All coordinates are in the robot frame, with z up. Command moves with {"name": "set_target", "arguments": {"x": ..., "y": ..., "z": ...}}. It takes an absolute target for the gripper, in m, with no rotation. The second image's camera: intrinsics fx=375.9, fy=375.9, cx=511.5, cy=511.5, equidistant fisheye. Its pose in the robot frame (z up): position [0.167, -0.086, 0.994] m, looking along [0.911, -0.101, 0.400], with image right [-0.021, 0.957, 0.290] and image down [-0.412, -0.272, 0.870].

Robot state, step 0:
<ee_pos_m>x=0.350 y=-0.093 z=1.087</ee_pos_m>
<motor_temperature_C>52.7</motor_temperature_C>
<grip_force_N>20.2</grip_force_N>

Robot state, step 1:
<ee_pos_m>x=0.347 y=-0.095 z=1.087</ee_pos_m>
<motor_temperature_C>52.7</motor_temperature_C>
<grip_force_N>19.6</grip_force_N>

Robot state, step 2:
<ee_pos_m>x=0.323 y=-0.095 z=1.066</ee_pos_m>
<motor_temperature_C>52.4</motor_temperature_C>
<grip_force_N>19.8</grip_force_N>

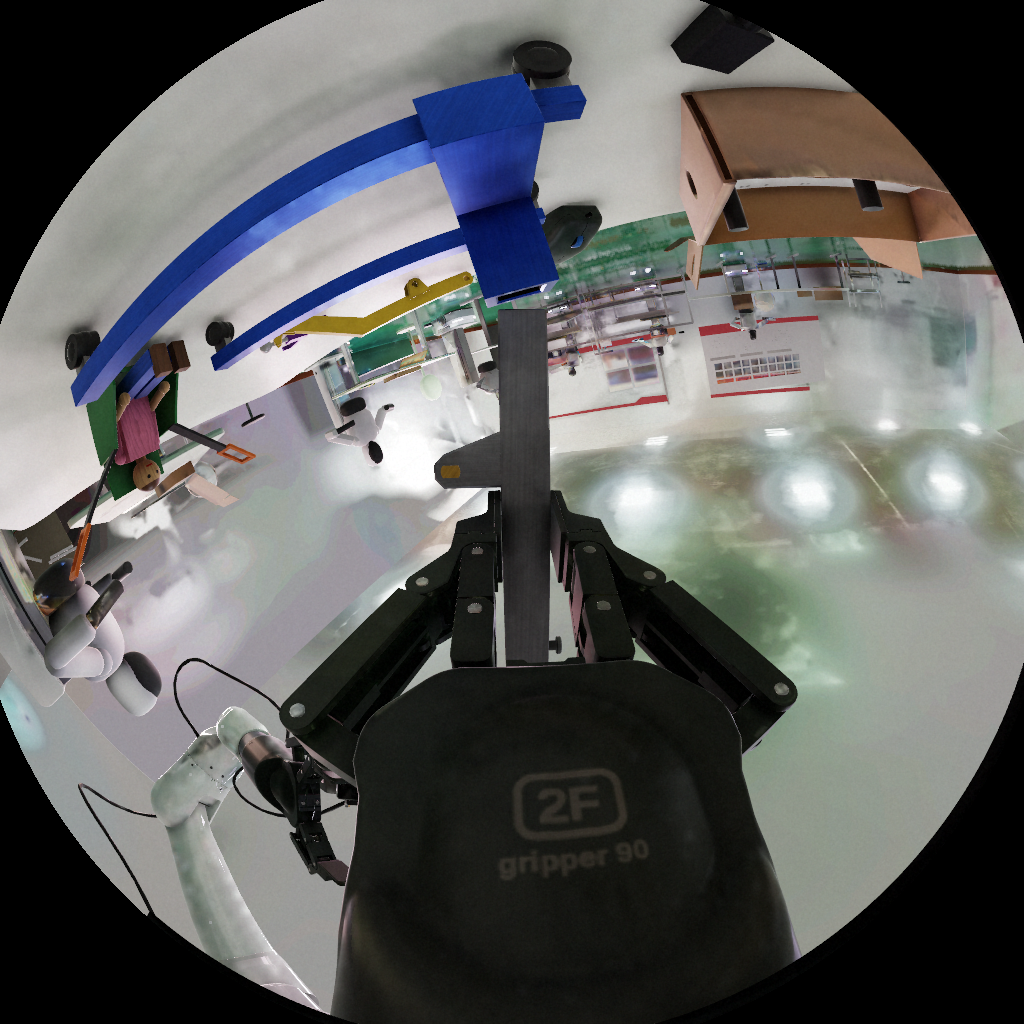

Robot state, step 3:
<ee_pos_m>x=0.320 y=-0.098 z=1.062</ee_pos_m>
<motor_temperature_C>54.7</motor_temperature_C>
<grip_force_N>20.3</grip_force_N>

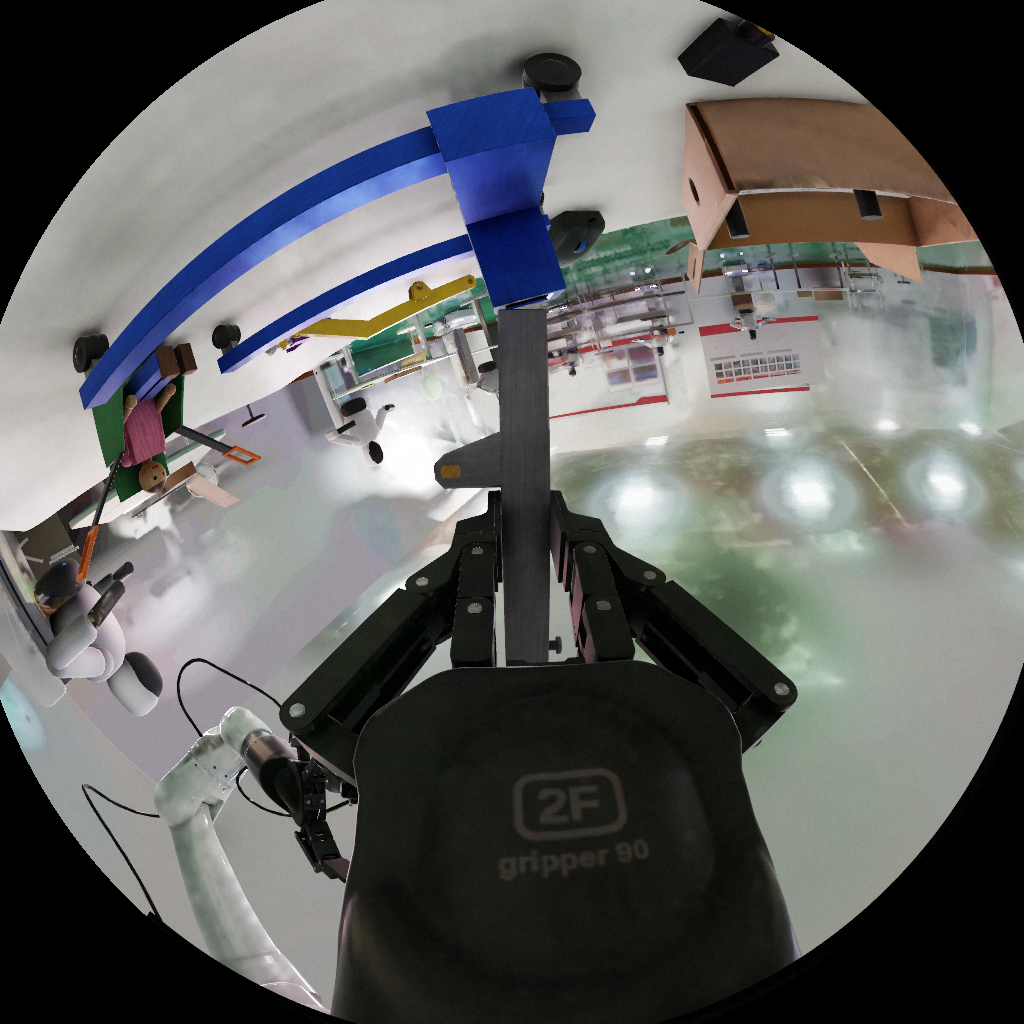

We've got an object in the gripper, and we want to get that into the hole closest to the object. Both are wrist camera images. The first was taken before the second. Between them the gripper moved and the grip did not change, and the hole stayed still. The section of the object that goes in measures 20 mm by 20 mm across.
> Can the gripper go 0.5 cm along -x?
{"name": "set_target", "arguments": {"x": 0.315, "y": -0.098, "z": 1.062}}
